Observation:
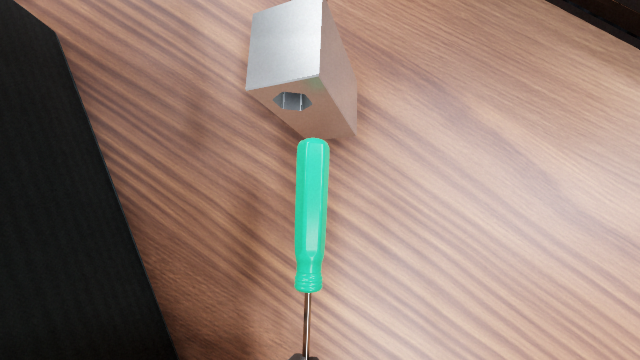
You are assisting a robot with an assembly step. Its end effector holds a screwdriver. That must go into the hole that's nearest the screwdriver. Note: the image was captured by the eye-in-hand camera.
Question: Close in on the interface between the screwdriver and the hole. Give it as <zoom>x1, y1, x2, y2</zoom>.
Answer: <zoom>190, 40, 420, 270</zoom>
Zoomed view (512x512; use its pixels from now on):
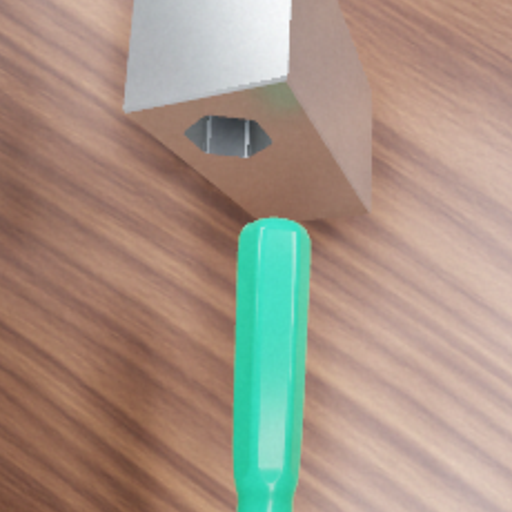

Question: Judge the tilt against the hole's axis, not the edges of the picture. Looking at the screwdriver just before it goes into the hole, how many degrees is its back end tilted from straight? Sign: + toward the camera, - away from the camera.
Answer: -3°

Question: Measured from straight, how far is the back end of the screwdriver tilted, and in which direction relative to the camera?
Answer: 3°, away from the camera

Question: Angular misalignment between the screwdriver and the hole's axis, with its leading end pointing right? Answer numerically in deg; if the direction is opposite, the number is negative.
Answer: 0

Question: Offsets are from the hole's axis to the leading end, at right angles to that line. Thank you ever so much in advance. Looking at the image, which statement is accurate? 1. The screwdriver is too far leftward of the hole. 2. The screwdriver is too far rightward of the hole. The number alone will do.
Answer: 2

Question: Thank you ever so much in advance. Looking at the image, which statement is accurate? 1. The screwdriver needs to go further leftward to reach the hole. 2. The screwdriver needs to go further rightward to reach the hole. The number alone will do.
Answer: 1

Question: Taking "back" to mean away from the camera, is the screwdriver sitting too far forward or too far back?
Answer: too far back
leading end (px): (275, 221)
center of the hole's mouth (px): (228, 138)
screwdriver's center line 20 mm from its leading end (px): (270, 345)
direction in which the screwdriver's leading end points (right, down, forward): [0.03, -0.99, 0.13]
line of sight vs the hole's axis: 62°
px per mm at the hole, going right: 6.2
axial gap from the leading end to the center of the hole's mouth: 13 mm
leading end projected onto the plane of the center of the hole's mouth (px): (278, 147)
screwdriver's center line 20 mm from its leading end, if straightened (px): (270, 344)
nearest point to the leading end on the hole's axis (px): (223, 214)
